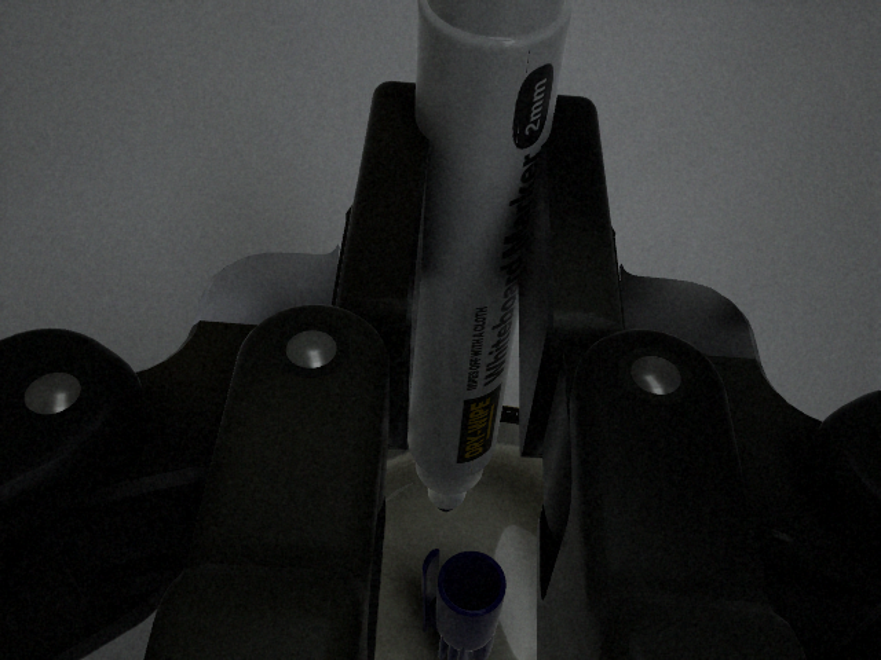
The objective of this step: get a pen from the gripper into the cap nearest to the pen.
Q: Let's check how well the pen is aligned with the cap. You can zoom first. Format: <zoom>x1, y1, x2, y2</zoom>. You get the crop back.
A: <zoom>340, 420, 560, 640</zoom>
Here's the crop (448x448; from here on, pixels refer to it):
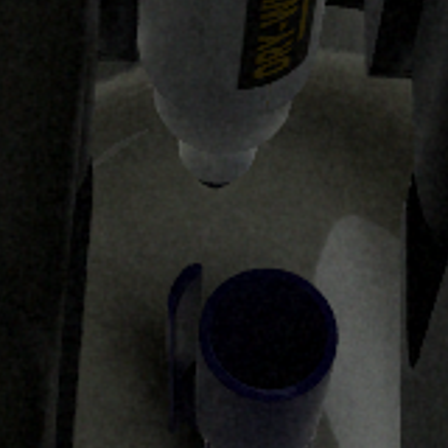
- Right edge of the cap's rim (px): x=327, y=339
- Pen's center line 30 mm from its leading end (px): x=228, y=32
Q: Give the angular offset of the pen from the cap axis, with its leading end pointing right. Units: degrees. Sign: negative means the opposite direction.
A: -0.6
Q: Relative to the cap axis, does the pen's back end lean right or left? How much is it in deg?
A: Right, 0.6°
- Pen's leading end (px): x=213, y=181
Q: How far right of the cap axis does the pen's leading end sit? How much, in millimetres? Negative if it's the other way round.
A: -7.4
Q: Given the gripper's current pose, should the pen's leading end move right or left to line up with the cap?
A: Right
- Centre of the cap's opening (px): x=268, y=332
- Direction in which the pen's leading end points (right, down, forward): [-0.04, 0.58, 0.81]
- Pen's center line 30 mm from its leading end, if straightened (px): x=226, y=13
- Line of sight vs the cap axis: 23.5°
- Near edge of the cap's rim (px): x=262, y=389
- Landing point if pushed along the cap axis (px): x=202, y=323
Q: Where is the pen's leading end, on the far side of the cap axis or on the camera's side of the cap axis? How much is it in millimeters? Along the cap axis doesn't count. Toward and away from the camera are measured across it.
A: Far side, 0.1 mm
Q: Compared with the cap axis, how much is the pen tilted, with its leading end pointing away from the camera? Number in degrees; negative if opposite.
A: 3.4
